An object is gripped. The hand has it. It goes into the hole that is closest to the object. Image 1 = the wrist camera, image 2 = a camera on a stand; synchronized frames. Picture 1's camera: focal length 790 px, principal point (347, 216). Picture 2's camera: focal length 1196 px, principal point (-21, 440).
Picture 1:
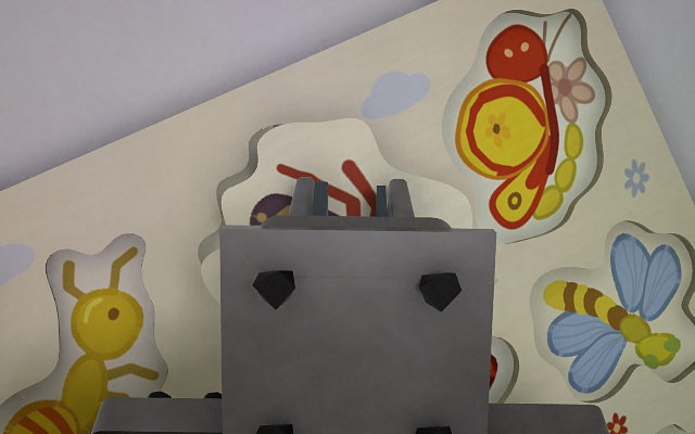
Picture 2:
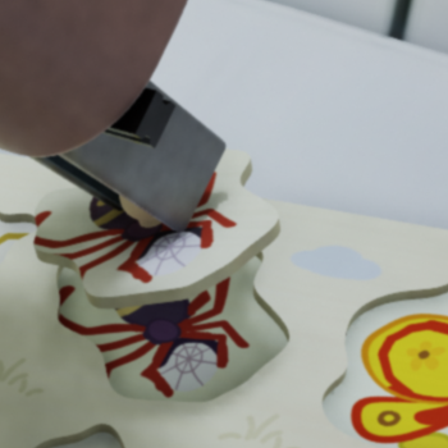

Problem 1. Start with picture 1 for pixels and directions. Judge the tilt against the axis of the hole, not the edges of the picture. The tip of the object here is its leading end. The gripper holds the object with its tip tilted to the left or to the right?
The tip is tilted to the right.

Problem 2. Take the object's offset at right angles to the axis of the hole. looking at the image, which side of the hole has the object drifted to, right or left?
left

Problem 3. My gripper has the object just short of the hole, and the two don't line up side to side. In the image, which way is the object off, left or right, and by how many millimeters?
Left, 2.5 mm

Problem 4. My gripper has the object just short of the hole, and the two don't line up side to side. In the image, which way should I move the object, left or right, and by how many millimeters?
Right, 2.5 mm

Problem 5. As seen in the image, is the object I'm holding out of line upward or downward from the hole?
downward
